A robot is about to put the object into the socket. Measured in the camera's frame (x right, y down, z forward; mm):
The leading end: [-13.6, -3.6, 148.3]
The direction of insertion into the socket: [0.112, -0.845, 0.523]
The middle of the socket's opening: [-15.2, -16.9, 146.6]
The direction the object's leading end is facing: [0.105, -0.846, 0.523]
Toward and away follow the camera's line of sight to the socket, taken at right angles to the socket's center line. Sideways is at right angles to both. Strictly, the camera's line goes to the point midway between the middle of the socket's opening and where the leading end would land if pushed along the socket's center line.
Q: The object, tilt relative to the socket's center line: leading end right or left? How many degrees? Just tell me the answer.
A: 0°
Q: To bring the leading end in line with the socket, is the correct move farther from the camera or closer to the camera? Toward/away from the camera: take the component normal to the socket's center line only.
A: Closer
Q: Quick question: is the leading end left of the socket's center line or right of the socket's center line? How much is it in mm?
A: 4.3 mm right
